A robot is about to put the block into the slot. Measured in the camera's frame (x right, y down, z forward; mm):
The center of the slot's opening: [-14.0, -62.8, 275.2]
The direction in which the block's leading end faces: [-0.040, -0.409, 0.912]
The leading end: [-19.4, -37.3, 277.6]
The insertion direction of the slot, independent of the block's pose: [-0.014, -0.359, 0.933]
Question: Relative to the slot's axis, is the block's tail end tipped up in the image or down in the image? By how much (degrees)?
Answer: 3 degrees down

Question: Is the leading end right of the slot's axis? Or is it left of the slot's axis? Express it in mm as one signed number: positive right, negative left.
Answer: -6

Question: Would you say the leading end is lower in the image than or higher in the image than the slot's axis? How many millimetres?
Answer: 25 mm lower

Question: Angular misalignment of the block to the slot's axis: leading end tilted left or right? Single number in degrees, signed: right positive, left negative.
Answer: -1
